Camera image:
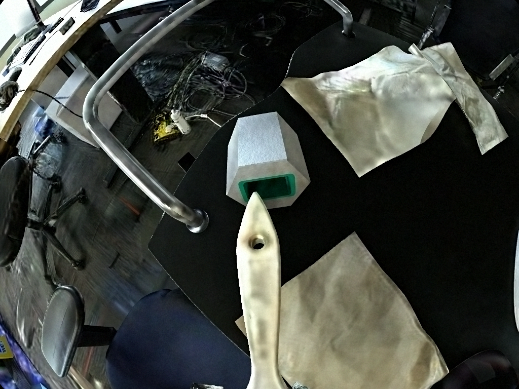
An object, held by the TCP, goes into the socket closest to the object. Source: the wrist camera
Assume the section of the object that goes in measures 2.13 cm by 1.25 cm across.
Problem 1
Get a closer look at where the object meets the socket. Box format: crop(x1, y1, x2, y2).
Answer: crop(160, 150, 340, 330)
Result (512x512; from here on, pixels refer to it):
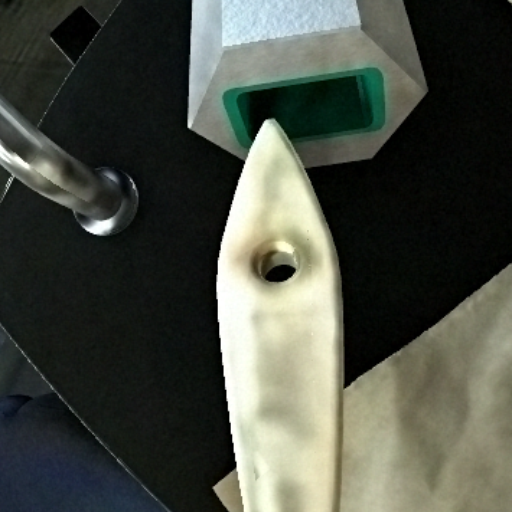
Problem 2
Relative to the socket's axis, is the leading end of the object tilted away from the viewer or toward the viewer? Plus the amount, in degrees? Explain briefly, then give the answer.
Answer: If it were straight, the object would be seen about 54° from end-on
It's seen about 59° from end-on
Its tail end leans 59 - 54 = 5° away from the viewer, so its leading end points toward the viewer
So: toward, 5°
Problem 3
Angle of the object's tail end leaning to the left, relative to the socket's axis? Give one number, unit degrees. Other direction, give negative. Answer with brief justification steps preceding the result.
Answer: Leading end at (273, 131)
50 mm back along its center line: (288, 387)
If it were straight, that would be at (291, 382)
The difference has a component of 4.7 px to the left
At about 6.12 px/mm, that's 4.7 / 6.12 = 0.8 mm
Its tail end leans asin(0.8 / 50) = 1° that way, so its leading end points to the right
So: 1
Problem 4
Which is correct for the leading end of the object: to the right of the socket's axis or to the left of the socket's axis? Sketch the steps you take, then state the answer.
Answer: Leading end at (273, 131), socket at (307, 111)
Gap along the axis ≈ 3.2 mm
Pushed straight in, it lands at (272, 118)
Its miss has a component of 35.8 px to the left
Scale that way ≈ 5.0 px/mm
Offset = 35.8 / 5.0 = 7.2 mm
So: left
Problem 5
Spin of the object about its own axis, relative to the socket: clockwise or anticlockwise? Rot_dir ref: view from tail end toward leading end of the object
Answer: clockwise
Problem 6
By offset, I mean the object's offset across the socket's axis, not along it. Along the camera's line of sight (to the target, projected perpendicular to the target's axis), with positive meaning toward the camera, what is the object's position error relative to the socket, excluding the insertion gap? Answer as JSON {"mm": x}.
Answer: {"mm": -1.5}
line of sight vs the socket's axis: 53°
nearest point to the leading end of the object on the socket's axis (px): (308, 123)
